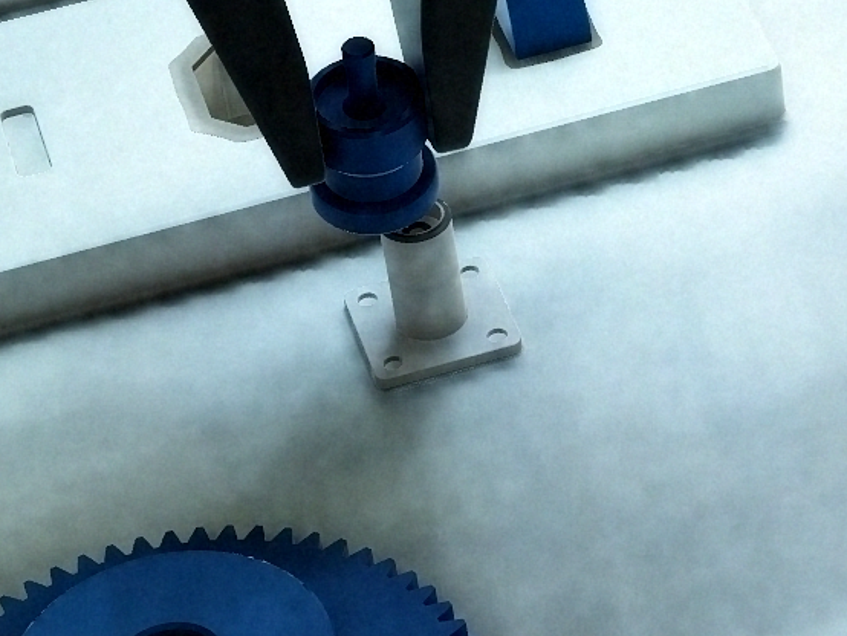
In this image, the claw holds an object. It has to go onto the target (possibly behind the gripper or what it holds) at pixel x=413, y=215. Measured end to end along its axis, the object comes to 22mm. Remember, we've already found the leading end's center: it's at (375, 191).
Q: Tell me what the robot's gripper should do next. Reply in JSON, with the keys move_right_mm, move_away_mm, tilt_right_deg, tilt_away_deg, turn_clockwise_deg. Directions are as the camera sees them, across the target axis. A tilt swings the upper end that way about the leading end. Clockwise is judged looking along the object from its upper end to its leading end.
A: {"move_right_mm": 3.8, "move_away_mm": -2.7, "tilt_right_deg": -2, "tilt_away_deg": 7, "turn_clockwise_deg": 0}
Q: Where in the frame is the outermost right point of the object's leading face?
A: (439, 182)
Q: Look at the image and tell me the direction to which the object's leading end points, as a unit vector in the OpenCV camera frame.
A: [0.03, 0.66, 0.75]
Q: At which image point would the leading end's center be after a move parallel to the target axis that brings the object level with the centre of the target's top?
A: (378, 207)
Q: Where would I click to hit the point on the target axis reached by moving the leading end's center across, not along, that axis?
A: (411, 200)
